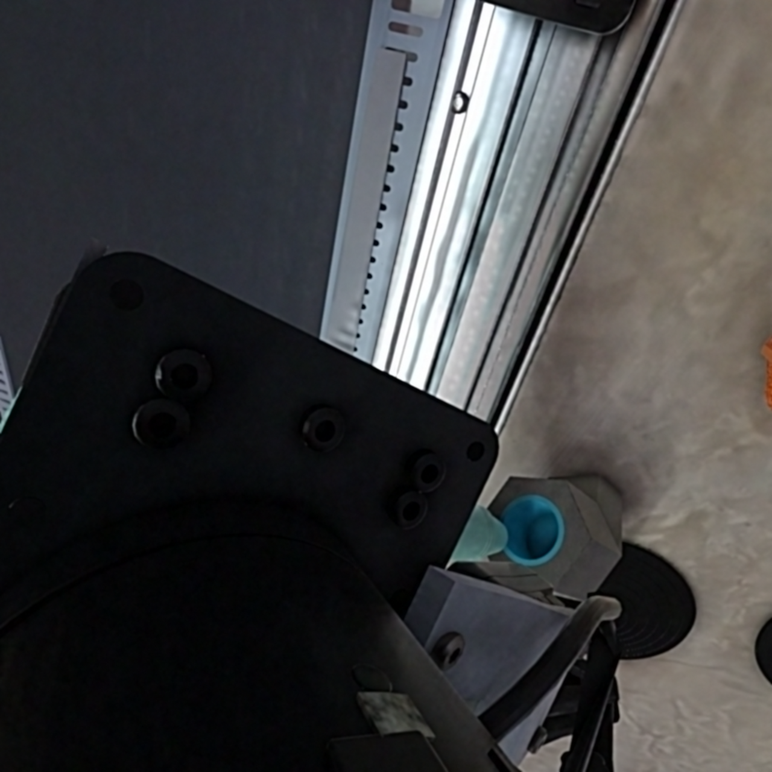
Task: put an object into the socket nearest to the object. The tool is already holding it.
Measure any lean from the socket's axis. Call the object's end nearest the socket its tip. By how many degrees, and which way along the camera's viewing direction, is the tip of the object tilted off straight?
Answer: 2° away from the camera
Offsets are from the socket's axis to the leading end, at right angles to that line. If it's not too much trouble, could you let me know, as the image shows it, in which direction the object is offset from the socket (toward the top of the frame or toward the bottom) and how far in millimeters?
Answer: Toward the bottom of the frame, 11.4 mm
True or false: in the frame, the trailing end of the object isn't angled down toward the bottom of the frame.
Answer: False
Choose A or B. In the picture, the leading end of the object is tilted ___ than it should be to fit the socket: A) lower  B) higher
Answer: B
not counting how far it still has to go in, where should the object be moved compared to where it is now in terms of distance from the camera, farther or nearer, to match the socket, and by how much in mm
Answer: nearer, 16.8 mm
